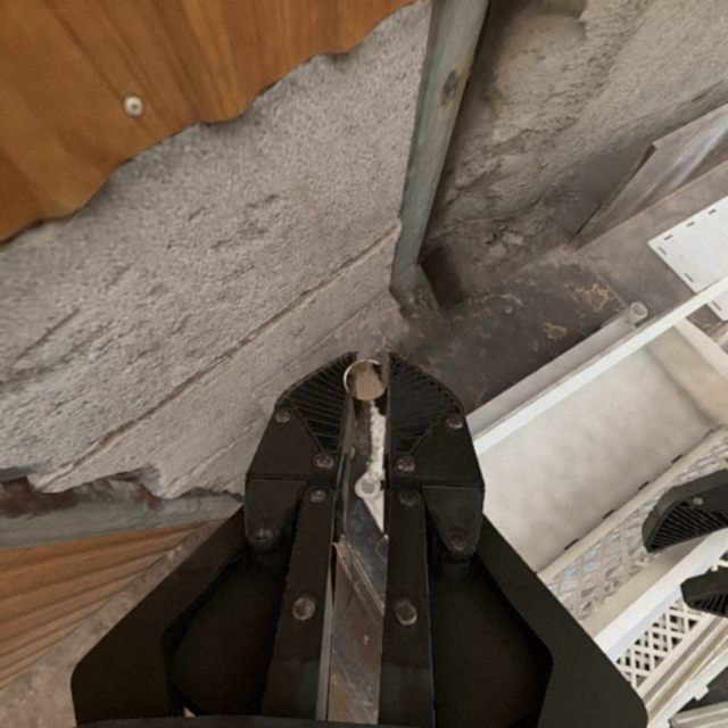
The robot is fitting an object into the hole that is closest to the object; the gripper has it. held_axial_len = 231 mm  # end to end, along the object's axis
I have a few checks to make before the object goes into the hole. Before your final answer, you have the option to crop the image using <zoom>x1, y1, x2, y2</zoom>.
<zoom>300, 430, 420, 550</zoom>
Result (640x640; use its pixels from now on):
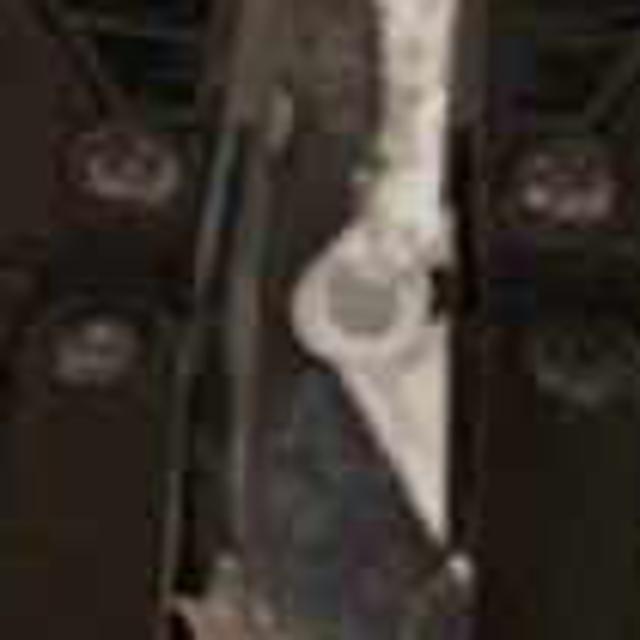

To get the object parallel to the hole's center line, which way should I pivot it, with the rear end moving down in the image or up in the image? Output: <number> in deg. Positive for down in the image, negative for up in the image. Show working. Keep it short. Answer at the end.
Leading end at (388, 237)
50 mm back along its center line: (385, 189)
If it were straight, that would be at (425, 210)
The difference has a component of 21.2 px up in the image
At about 7.0 px/mm, that's 21.2 / 7.0 = 3.0 mm
Its rear end leans asin(3.0 / 50) = 3° that way, so its leading end points down in the image
Answer: 3

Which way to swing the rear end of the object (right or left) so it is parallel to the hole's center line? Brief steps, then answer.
Leading end at (388, 237)
50 mm back along its center line: (385, 189)
If it were straight, that would be at (425, 210)
The difference has a component of 39.6 px left
At about 6.8 px/mm, that's 39.6 / 6.8 = 5.8 mm
Its rear end leans asin(5.8 / 50) = 7° that way, so its leading end points right
Answer: right

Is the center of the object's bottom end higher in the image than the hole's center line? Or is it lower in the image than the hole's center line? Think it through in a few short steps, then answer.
Leading end at (388, 237), hole at (370, 292)
Gap along the axis ≈ 9.2 mm
Pushed straight in, it lands at (383, 241)
Its miss has a component of 51.1 px up in the image
Scale that way ≈ 6.0 px/mm
Offset = 51.1 / 6.0 = 8.5 mm
Answer: higher

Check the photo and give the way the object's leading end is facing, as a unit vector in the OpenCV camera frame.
[0.03, 0.41, 0.91]

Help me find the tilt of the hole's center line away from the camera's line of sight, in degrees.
6 degrees
